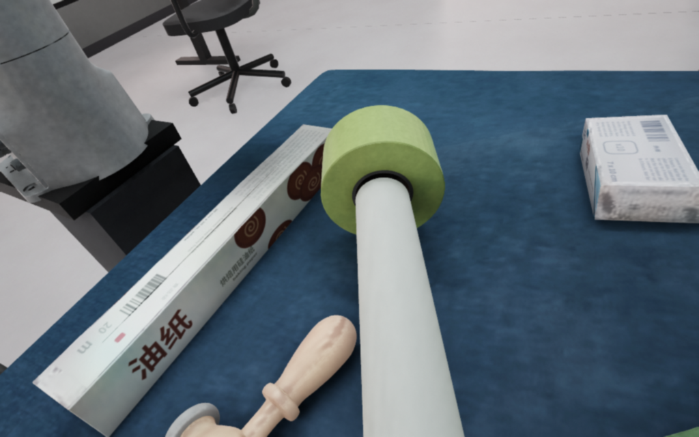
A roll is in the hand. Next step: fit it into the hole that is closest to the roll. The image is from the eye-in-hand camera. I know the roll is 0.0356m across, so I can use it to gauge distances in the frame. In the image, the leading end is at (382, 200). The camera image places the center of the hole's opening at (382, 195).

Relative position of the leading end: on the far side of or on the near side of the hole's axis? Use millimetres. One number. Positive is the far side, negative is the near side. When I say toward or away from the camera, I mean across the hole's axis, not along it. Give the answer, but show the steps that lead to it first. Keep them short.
Leading end at (382, 200), hole at (382, 195)
Gap along the axis ≈ 6.1 mm
Pushed straight in, it lands at (381, 194)
Its miss has a component of 0.5 px to the near side
Scale that way ≈ 1.15 px/mm
Offset = 0.5 / 1.15 = 0.4 mm
Answer: -0.4
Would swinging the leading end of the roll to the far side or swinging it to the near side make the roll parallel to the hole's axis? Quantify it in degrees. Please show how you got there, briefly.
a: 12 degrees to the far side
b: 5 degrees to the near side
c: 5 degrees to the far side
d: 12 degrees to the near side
If it were straight, the roll would be seen about 40° from end-on
It's seen about 35° from end-on
Its tail end leans 40 - 35 = 5° to the near side, so its leading end points to the far side
Answer: b
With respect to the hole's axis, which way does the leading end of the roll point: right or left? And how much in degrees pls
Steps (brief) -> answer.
Leading end at (382, 200)
50 mm back along its center line: (388, 251)
If it were straight, that would be at (388, 257)
The difference has a component of 0.8 px right
At about 1.78 px/mm, that's 0.8 / 1.78 = 0.4 mm
Its tail end leans asin(0.4 / 50) = 0° that way
Answer: 0 degrees
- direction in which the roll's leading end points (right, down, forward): [-0.01, -0.60, 0.80]
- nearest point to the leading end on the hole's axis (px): (383, 201)
